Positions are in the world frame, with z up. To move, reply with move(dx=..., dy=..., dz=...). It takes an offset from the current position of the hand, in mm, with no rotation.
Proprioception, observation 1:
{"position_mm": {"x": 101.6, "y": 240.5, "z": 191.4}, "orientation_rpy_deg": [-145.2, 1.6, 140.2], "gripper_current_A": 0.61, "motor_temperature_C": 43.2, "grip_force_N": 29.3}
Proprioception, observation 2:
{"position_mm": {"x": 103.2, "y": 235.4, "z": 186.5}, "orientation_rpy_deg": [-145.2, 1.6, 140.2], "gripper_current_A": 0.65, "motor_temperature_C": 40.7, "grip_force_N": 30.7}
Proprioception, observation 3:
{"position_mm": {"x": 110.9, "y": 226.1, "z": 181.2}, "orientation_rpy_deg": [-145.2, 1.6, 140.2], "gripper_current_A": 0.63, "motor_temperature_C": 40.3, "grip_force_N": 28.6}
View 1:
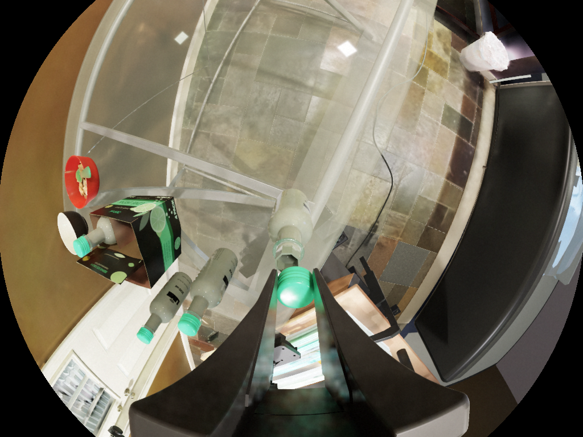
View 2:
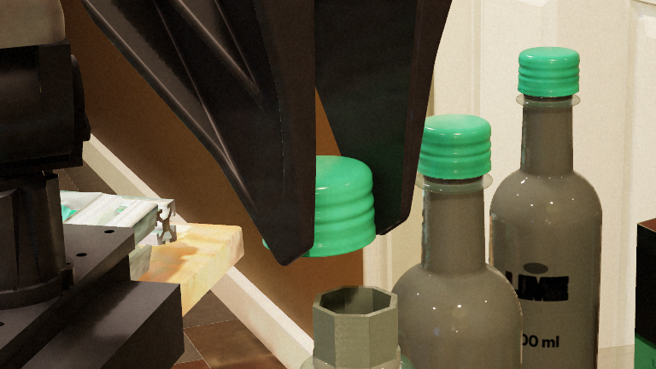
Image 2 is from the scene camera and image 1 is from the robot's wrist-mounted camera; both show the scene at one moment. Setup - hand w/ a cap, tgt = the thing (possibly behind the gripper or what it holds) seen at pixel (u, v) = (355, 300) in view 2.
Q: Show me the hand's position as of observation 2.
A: {"x": 103.2, "y": 235.4, "z": 186.5}
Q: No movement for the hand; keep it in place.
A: move(dx=0.0, dy=0.0, dz=0.0)
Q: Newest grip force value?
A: 28.6 N
